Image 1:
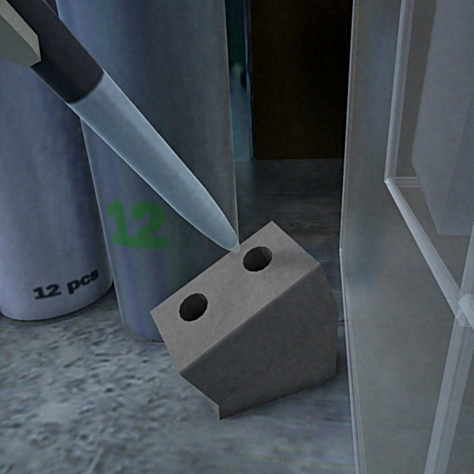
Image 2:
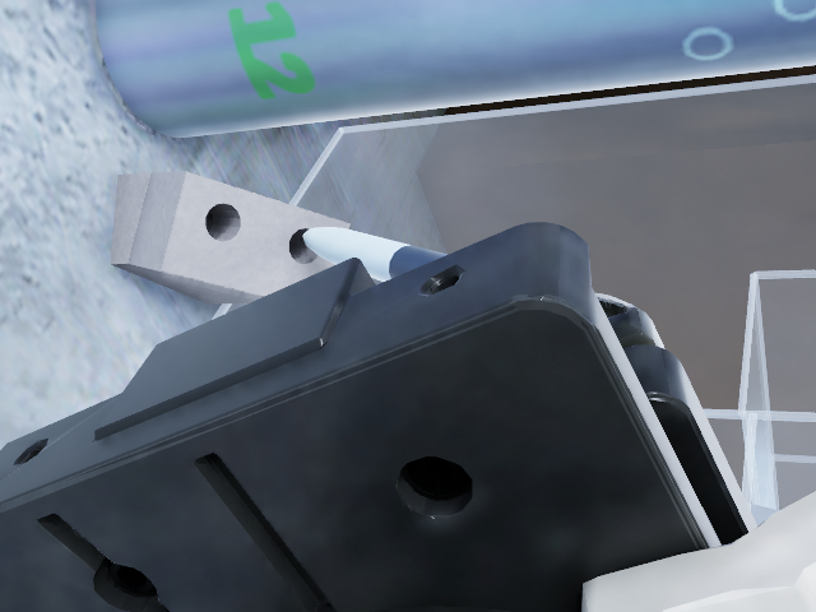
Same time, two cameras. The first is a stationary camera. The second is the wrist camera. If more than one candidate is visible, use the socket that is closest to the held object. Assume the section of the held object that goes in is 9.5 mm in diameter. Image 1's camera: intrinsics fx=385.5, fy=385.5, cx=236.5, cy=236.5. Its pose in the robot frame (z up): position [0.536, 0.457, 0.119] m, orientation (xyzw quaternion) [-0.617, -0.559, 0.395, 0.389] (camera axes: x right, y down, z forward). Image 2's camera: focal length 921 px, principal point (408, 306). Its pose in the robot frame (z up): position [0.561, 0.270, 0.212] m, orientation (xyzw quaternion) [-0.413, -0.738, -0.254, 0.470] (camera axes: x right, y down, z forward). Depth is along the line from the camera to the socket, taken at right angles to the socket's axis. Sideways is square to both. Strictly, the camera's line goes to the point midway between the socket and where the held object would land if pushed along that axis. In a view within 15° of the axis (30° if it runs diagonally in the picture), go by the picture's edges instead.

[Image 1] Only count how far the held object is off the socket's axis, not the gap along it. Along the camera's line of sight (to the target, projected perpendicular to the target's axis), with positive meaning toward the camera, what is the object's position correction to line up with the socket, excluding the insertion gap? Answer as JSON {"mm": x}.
{"mm": 2}
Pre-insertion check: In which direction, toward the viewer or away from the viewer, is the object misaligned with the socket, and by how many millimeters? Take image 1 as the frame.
Away from the viewer, 2 mm
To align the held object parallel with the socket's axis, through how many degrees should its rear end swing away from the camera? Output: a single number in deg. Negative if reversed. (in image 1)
6
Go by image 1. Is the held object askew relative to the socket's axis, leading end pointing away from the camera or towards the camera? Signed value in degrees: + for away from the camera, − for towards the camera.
6
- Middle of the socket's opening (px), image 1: (257, 258)
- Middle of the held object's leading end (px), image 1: (237, 249)
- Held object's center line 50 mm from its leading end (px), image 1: (151, 156)
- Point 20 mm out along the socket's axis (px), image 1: (236, 222)
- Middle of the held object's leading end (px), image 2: (306, 236)
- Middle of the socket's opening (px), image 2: (304, 246)
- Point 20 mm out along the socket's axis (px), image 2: (336, 250)
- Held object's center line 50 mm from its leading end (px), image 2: (371, 255)
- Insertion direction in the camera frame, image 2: [-0.56, -0.11, 0.82]
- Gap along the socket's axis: 7 mm
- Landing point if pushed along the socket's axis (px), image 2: (295, 235)
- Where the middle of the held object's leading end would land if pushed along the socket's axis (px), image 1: (244, 261)
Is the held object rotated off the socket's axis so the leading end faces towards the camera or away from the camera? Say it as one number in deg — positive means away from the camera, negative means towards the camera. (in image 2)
8
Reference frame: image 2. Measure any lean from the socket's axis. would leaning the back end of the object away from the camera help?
yes
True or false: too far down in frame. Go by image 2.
False
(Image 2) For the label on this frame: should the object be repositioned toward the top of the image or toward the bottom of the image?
Bottom
